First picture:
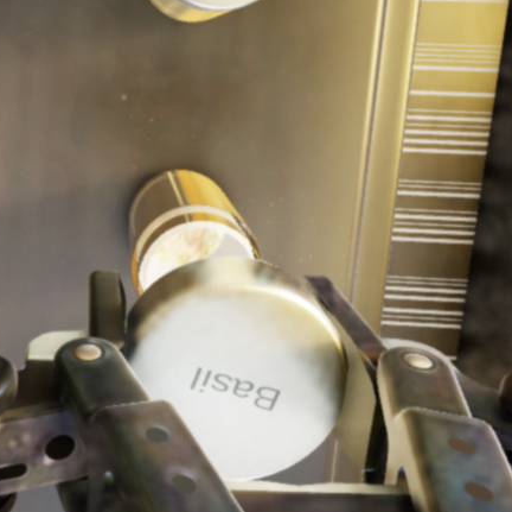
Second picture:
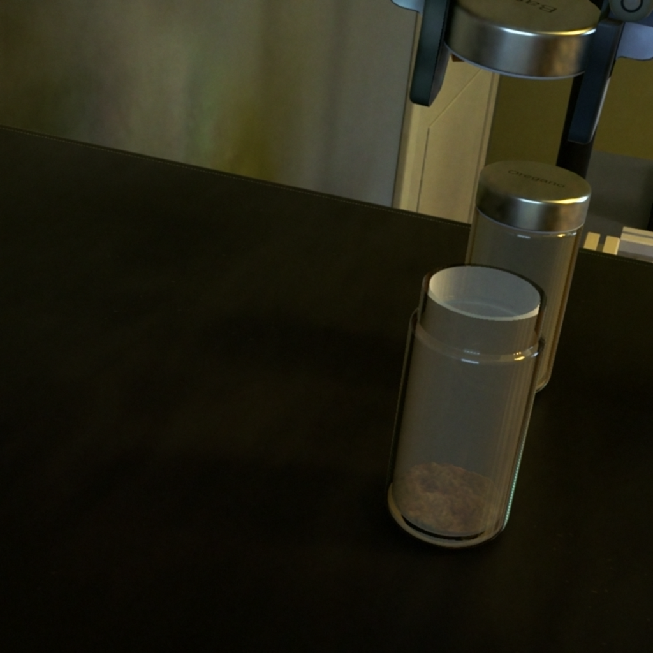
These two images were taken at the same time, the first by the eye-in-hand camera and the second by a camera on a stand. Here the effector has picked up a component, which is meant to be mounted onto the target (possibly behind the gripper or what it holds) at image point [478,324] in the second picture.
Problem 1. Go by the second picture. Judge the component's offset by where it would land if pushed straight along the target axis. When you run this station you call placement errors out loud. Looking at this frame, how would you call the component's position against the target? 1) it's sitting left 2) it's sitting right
1
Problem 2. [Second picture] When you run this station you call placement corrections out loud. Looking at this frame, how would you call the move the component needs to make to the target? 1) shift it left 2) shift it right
2
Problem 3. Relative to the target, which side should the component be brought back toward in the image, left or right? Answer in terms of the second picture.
Right
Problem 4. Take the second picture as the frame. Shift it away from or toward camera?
Toward
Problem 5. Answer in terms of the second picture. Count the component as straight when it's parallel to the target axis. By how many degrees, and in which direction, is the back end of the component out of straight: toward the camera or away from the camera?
6°, toward the camera
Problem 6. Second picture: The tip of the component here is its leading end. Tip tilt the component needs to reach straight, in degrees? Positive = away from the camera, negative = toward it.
-6°
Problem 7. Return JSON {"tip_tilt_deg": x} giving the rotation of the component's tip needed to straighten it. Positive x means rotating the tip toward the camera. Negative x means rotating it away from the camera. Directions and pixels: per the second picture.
{"tip_tilt_deg": 6}
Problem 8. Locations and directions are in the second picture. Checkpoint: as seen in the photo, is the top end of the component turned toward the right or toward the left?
right
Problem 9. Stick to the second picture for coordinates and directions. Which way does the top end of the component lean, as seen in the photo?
Right
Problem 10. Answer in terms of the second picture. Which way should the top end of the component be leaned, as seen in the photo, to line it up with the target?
Left
